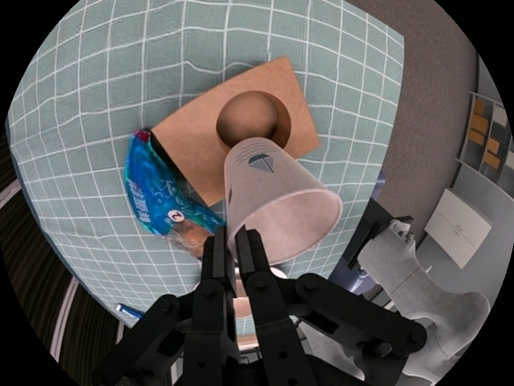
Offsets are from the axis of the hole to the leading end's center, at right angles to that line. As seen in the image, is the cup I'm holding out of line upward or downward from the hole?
downward
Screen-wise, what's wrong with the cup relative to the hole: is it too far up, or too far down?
It's too far down on the screen.
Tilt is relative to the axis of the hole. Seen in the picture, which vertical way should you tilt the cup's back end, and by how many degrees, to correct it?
Up, 12°
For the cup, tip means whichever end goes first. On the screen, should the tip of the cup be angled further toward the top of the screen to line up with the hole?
No
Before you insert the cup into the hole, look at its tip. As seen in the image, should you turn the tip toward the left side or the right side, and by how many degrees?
The right side, 4 degrees
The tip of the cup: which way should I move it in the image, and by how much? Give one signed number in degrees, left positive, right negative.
-4°
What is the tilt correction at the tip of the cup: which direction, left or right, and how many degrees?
Right, 4°
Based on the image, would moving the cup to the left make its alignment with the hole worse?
Yes
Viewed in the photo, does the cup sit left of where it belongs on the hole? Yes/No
Yes
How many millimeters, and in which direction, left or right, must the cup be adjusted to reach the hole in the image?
3.4 mm, right
